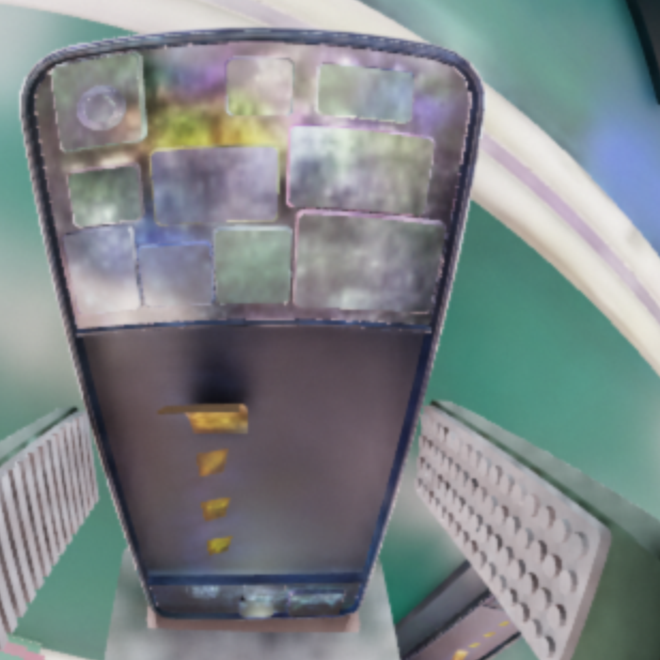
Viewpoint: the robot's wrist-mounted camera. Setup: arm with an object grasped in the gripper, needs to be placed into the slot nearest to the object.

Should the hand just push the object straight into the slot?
Not yet. Tilt the object's rear end 4 degrees right and 4 degrees away from the camera, pivoting on its leading end. Then push it straight in.

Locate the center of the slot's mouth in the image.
(254, 618)

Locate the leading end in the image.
(256, 612)

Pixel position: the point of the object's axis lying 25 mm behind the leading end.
(255, 575)

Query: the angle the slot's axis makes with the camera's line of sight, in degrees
32

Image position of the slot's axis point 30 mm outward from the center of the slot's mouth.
(260, 569)

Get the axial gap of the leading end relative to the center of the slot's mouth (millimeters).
3.7

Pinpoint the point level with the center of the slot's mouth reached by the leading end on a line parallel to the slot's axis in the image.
(255, 618)
